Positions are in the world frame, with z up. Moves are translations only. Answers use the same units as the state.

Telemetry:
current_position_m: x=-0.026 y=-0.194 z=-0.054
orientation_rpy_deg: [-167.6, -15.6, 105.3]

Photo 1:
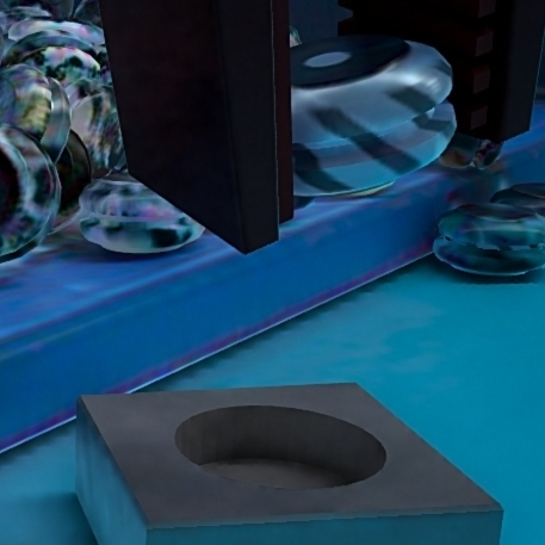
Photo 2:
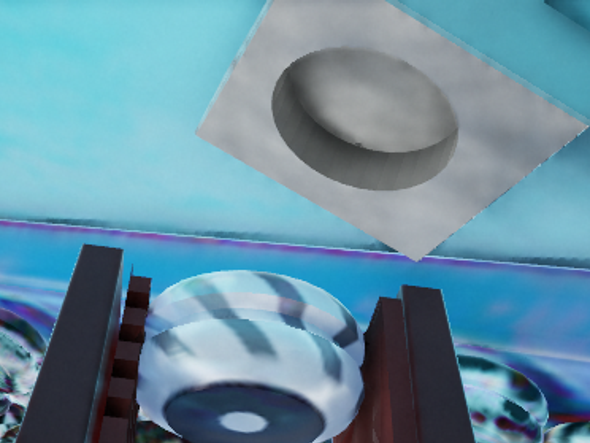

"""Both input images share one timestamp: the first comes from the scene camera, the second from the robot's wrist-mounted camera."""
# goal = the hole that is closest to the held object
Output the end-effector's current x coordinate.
-0.026 m
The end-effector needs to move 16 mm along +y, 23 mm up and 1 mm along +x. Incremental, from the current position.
x=0.001 y=0.016 z=0.023
